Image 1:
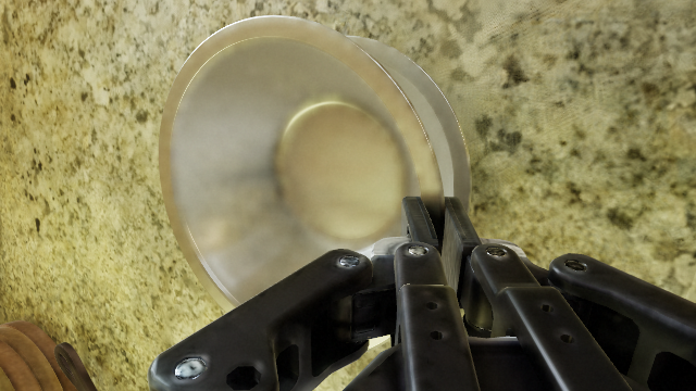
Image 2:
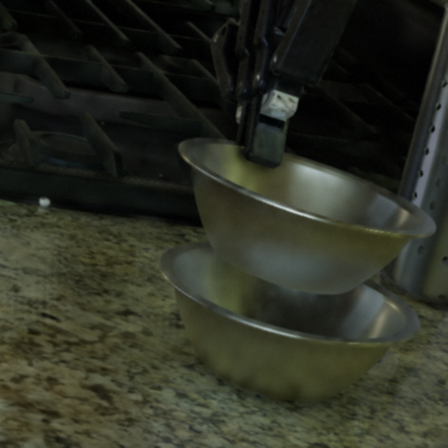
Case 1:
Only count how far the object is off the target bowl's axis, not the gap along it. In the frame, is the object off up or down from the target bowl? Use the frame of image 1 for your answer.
up
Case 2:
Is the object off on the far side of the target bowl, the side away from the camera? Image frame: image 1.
No
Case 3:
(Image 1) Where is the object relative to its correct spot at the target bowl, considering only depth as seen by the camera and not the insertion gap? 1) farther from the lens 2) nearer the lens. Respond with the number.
2
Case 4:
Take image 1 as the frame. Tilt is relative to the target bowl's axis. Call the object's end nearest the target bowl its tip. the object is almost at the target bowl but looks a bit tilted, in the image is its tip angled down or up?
its tip is angled up.
